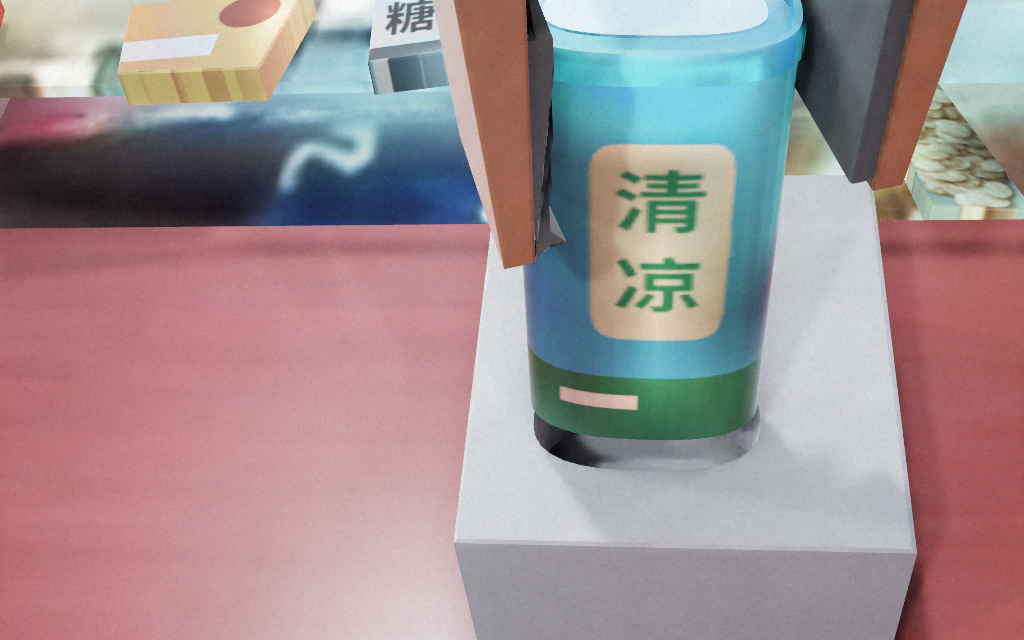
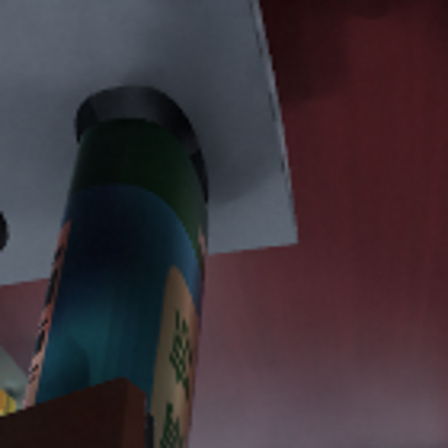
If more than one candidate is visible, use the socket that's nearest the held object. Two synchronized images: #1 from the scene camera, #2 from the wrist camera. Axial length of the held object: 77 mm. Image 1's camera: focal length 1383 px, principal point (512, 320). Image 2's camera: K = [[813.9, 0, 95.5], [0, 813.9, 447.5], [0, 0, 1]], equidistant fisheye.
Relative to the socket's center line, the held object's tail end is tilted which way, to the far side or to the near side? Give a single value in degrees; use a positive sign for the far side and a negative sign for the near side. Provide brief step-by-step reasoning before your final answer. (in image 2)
Leading end at (146, 194)
30 mm back along its center line: (126, 331)
If it were straight, that would be at (144, 333)
The difference has a component of 0.9 px to the near side
At about 3.19 px/mm, that's 0.9 / 3.19 = 0.3 mm
Its tail end leans asin(0.3 / 30) = 1° that way, so its leading end points to the far side
=> -1
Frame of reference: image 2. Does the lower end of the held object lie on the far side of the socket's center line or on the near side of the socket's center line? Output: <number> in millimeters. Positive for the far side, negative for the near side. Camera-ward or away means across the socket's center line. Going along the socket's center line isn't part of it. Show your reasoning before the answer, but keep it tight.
Image 2: leading end at (146, 194), socket at (145, 163)
Image 1: leading end at (643, 392), socket at (645, 418)
Let g be the gap along the axis, d the offset away from image 2's camera, and s the offset to the right in image 2
s ≈ 0.2 mm
In image 2 it looks 5.9 mm out along the axis: 0.73 g + 0.69 d = 5.9
In image 1 it looks -0.4 mm across the axis (right is positive): -0.95 d - 0.3 s = -0.4
Solving: g = 7.7 mm, d = 0.4 mm
=> 0.4
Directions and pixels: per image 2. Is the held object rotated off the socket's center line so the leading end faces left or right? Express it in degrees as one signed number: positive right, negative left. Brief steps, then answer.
Leading end at (146, 194)
30 mm back along its center line: (126, 331)
If it were straight, that would be at (144, 333)
The difference has a component of 18.5 px left
At about 6.11 px/mm, that's 18.5 / 6.11 = 3.0 mm
Its tail end leans asin(3.0 / 30) = 6° that way, so its leading end points right
=> 6
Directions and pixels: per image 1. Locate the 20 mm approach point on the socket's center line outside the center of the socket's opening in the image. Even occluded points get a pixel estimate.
(644, 348)
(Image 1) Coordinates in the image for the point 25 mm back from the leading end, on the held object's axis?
(646, 289)
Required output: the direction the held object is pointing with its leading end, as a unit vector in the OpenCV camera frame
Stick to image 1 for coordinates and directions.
[0.05, 0.70, 0.71]
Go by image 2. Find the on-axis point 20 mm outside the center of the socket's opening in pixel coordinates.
(144, 245)
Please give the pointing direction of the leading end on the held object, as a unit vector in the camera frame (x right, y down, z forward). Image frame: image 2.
[0.14, -0.91, 0.40]
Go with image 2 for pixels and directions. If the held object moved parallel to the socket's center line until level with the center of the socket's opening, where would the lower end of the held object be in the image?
(146, 164)
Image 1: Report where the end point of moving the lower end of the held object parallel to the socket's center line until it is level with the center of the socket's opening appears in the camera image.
(643, 418)
